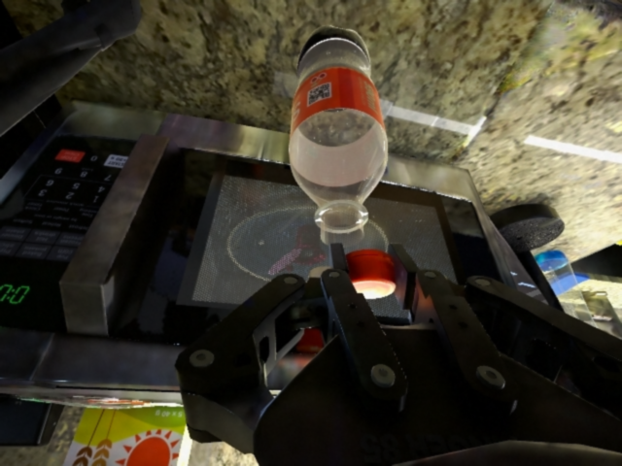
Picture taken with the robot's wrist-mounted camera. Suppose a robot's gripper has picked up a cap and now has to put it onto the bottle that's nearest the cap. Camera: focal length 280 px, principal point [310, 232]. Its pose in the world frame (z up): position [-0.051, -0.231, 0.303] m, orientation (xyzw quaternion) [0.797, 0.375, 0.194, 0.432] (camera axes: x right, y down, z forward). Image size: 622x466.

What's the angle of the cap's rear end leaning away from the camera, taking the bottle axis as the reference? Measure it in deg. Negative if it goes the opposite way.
0
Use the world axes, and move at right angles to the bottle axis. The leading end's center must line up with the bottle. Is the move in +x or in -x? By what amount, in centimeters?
-x, 1.1 cm
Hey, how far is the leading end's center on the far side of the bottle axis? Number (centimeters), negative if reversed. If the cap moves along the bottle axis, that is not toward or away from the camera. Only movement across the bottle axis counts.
0.5
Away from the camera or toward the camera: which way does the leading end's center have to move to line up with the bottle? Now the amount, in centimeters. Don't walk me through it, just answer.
Toward, 0.5 cm
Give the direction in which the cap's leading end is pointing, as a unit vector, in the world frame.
[0.00, 0.02, -1.00]
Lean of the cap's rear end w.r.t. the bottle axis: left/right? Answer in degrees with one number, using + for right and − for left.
-1
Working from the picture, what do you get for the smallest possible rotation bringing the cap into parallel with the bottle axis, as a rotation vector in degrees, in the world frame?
[-1, 0, 0]
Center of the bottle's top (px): [341, 219]
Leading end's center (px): [366, 262]
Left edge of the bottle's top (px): [314, 221]
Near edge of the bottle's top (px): [338, 201]
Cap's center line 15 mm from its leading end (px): [368, 287]
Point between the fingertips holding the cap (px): [363, 257]
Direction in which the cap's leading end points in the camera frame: [0.03, -0.84, 0.54]
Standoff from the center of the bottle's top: 2.8 cm
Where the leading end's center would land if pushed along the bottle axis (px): [361, 221]
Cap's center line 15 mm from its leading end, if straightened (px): [368, 287]
